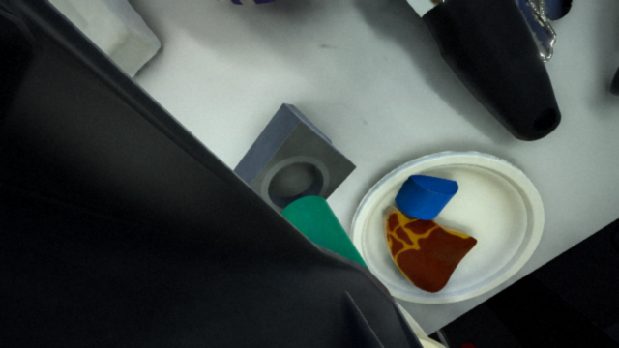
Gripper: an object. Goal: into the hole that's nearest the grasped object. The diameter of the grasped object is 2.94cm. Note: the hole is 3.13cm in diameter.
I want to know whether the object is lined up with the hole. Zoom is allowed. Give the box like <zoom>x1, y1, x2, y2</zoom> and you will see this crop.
<zoom>230, 110, 360, 240</zoom>
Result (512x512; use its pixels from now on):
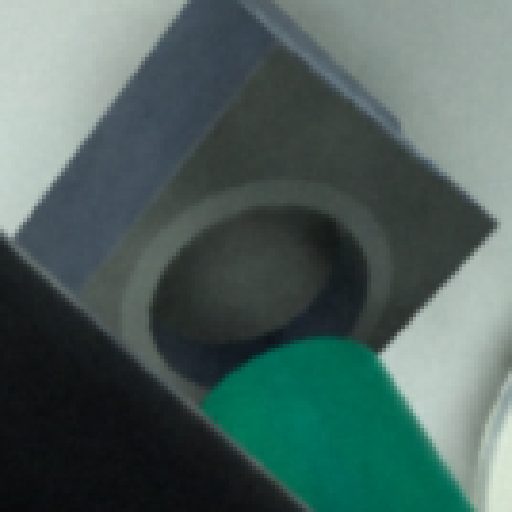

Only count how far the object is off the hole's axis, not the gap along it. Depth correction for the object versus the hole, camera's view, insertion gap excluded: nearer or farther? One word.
nearer

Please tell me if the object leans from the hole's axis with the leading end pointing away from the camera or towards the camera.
Towards

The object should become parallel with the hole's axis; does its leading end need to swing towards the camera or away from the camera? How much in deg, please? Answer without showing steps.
Away, 6 deg

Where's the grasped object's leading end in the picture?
[290, 413]

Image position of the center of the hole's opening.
[264, 305]

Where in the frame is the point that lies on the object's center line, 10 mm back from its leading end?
[317, 471]

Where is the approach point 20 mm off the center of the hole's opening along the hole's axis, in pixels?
[313, 404]

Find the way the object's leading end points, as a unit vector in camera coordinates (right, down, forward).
[-0.37, -0.59, 0.71]

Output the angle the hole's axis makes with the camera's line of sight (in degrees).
40 deg

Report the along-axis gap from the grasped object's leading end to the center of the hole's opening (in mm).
8.2 mm

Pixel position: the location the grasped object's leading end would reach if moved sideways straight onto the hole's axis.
[282, 342]

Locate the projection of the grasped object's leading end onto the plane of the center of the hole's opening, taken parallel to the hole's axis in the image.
[273, 375]

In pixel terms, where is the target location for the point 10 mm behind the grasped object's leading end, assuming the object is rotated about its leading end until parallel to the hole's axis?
[315, 467]
